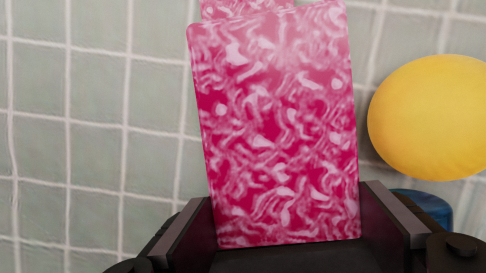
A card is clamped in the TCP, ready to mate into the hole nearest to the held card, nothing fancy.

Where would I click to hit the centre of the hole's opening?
(270, 245)

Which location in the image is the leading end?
(289, 244)

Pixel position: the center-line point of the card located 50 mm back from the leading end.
(275, 117)

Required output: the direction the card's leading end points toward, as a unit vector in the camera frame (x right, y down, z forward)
[0.11, 0.98, 0.14]

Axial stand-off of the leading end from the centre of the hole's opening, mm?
3.3 mm

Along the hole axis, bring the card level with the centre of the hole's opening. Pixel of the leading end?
(290, 252)

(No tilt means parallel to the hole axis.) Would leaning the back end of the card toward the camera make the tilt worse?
No

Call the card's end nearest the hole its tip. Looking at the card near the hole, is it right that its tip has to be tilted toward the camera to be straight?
No

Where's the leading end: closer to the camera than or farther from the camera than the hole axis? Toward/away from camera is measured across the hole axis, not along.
closer

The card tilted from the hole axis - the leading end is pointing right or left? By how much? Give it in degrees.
left, 1 degree

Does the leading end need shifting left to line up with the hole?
yes

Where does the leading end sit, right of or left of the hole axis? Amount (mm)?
right, 7.8 mm
